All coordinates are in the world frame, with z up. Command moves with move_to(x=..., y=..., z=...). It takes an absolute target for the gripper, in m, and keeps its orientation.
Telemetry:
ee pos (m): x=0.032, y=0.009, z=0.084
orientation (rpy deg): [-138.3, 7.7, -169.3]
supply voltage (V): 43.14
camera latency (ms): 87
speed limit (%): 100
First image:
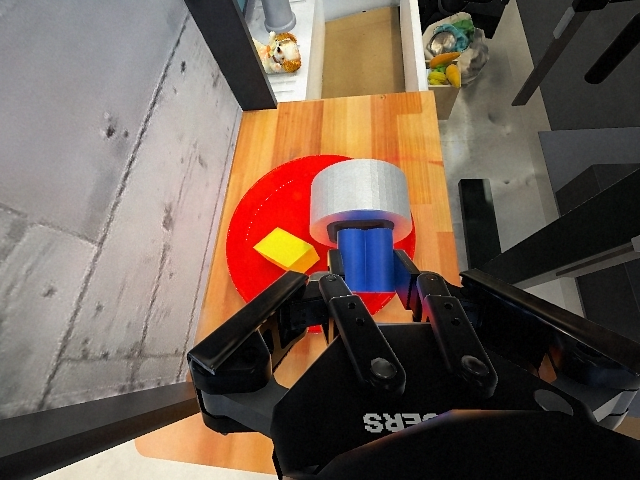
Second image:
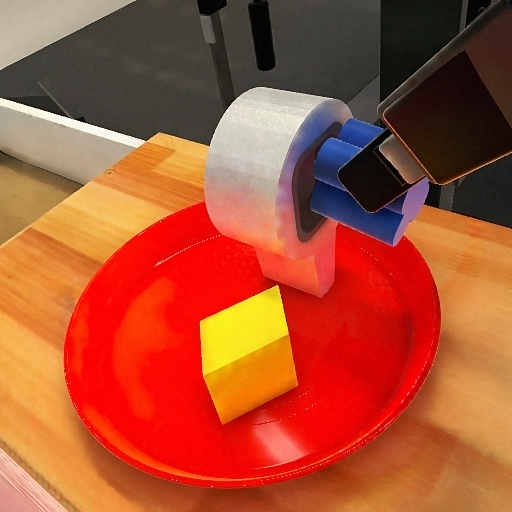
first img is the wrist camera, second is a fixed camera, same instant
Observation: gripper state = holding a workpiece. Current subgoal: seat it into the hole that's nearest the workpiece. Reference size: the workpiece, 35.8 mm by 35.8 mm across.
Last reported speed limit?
100%
